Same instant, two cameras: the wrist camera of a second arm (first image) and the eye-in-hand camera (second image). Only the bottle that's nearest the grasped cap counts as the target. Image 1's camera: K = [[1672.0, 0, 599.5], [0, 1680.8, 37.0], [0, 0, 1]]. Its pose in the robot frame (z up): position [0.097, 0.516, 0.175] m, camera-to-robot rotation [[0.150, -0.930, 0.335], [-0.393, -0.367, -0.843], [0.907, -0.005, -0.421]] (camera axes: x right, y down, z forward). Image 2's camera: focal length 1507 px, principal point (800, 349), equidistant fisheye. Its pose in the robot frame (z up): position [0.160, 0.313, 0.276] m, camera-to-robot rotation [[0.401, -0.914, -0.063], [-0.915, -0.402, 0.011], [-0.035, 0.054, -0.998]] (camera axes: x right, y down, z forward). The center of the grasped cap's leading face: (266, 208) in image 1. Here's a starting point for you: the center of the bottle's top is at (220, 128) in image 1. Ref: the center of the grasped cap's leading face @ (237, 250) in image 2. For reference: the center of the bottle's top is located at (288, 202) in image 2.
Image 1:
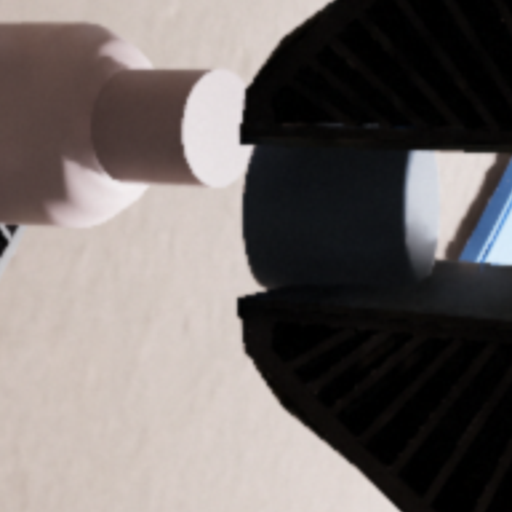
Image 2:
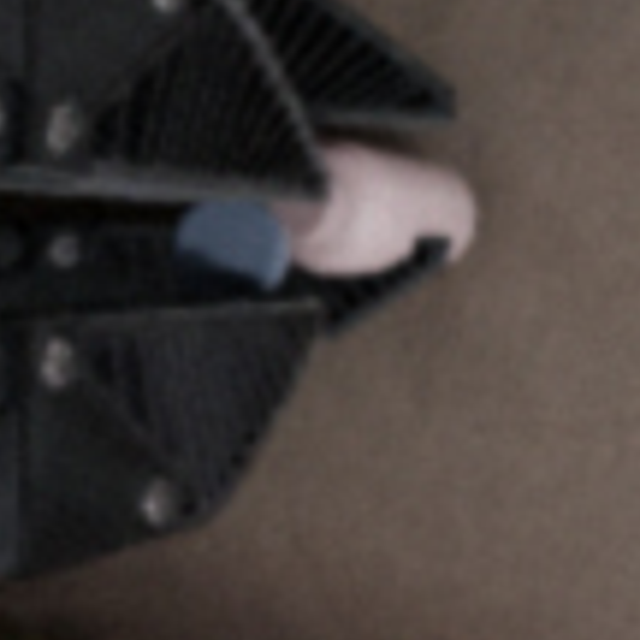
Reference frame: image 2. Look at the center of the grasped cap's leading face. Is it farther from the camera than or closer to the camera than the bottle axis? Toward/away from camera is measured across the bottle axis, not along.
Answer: Farther
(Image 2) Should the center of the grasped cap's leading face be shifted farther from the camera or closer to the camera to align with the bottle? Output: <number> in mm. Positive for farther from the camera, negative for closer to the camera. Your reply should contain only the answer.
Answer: -4
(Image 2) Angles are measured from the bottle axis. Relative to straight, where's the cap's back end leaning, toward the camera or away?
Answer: It's leaning toward the camera.
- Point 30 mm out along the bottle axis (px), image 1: (491, 134)
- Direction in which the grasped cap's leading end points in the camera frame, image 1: [-0.99, 0.01, 0.13]
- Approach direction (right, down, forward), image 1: [-0.91, 0.00, 0.42]
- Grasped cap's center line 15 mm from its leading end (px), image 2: (225, 250)
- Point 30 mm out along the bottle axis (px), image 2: (202, 192)
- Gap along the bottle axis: 8 mm
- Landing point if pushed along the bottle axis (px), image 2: (260, 251)
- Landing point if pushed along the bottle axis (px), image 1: (193, 205)
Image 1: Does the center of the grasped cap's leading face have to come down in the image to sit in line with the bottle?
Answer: No
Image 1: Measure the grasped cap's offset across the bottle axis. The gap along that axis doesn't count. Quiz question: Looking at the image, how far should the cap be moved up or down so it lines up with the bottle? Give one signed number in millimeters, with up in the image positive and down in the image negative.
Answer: +7 mm
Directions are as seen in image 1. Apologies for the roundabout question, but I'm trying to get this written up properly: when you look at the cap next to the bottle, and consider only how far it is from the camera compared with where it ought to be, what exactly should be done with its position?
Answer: Move it farther from the camera
